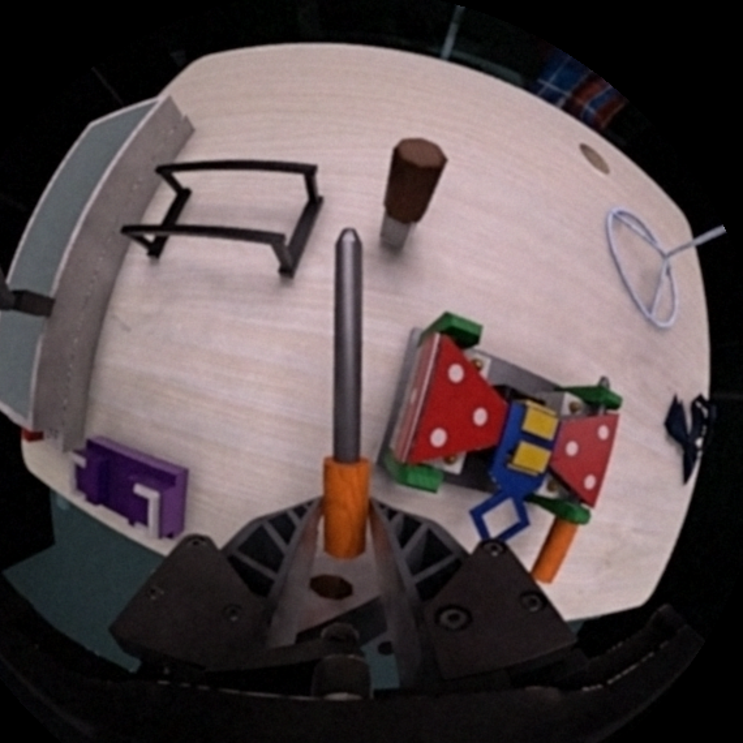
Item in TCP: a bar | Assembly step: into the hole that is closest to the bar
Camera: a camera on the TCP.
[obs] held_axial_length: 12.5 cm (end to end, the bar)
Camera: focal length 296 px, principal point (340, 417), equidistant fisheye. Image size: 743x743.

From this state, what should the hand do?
Tilt the bar's rear end 10 deg right and 7 deg away from the camera, pivoting on its leading end. Shift the bar 2 mm left and 3 mm towards the camera. Then guide it straight in.
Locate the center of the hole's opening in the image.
(331, 586)
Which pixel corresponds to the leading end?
(344, 547)
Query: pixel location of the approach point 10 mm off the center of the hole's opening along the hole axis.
(336, 568)
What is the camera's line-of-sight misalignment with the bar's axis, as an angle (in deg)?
55 deg
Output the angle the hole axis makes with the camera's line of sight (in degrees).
54 deg
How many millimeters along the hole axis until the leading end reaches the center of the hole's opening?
19 mm
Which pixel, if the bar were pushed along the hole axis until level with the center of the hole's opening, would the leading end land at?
(335, 583)
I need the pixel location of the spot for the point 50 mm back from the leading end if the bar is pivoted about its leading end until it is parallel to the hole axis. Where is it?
(370, 430)
